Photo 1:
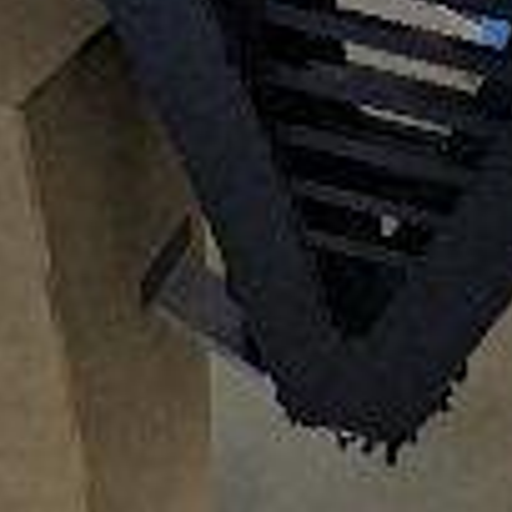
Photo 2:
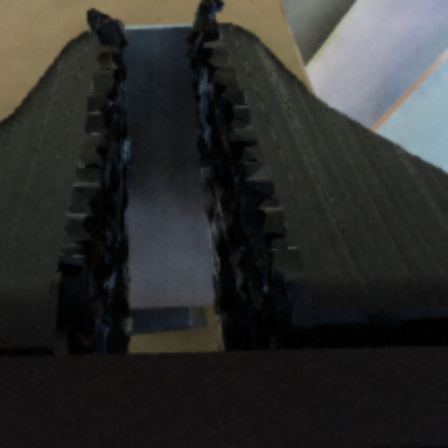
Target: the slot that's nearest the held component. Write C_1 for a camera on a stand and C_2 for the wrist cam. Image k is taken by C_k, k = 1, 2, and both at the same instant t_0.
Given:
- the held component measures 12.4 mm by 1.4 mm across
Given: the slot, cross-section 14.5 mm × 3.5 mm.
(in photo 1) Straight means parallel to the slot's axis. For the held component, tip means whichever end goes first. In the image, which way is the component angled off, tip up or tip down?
Tip up
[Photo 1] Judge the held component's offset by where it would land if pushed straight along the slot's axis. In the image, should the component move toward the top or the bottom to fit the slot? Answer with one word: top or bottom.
top
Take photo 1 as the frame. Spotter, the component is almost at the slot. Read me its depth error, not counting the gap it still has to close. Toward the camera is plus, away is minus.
+4.8 mm
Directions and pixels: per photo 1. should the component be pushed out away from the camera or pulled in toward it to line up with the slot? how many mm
pushed out away from the camera, 4.8 mm
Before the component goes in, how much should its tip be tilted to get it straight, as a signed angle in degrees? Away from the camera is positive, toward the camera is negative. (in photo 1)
+11°
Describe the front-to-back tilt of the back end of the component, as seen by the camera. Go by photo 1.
Leaning away from the camera
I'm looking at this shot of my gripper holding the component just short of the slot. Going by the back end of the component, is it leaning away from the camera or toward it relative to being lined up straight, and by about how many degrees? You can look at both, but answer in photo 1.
Away from the camera, 11°
